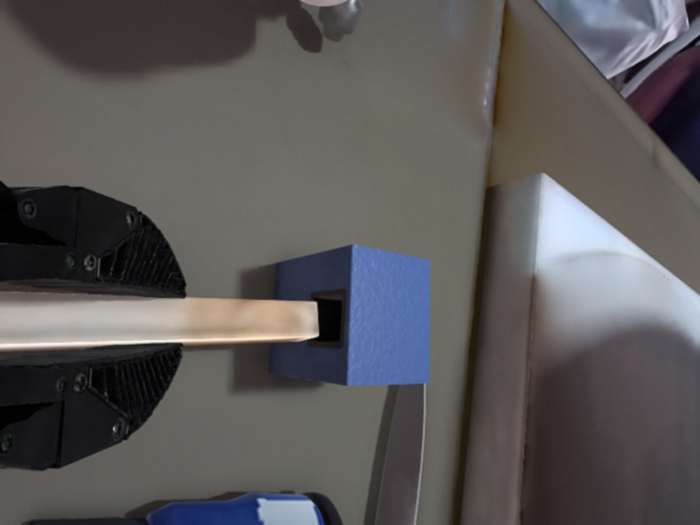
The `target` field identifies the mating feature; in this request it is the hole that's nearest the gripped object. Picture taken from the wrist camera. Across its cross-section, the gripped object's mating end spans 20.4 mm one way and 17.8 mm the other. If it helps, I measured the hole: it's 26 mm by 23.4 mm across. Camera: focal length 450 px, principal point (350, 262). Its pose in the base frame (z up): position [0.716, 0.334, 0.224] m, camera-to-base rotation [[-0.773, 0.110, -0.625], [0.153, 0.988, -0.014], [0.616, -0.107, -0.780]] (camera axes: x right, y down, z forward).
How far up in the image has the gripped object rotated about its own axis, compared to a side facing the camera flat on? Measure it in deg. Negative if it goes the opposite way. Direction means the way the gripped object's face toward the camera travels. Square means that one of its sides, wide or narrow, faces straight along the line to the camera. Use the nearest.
10
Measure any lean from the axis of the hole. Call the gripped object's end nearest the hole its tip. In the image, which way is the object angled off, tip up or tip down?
Tip up
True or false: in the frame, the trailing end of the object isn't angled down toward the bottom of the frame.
False
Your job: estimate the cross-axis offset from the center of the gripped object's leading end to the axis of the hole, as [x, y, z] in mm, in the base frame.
[-0.5, -1.8, 6.5]
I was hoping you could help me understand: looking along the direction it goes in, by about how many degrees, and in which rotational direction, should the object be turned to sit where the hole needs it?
9° clockwise
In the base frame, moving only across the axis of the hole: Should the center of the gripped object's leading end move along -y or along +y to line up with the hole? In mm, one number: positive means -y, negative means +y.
2
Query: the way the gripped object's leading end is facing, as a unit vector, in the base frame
[-0.98, 0.19, 0.00]
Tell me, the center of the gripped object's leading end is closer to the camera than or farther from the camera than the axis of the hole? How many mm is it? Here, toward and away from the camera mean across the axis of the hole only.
farther, 6 mm
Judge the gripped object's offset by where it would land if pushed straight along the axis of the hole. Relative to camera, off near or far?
Far
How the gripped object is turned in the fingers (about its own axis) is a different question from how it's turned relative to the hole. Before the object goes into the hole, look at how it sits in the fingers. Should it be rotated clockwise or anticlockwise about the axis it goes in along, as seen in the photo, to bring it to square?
It should be rotated clockwise.
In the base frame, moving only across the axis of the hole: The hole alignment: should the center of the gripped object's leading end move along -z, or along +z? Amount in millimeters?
+z, 7 mm
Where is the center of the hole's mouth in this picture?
(326, 318)
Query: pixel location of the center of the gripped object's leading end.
(308, 321)
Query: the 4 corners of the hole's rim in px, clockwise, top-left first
(313, 297), (342, 294), (340, 342), (311, 341)
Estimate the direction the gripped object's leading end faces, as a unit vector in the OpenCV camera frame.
[0.79, 0.08, 0.61]
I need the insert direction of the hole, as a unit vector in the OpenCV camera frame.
[0.79, 0.14, 0.60]
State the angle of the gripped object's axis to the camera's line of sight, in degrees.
57°
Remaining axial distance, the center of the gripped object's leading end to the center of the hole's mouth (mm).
6 mm
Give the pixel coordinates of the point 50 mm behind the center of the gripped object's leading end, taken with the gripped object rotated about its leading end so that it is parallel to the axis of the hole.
(214, 315)
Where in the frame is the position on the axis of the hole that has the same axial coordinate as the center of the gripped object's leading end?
(315, 318)
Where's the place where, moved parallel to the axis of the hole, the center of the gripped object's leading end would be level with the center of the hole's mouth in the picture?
(318, 322)
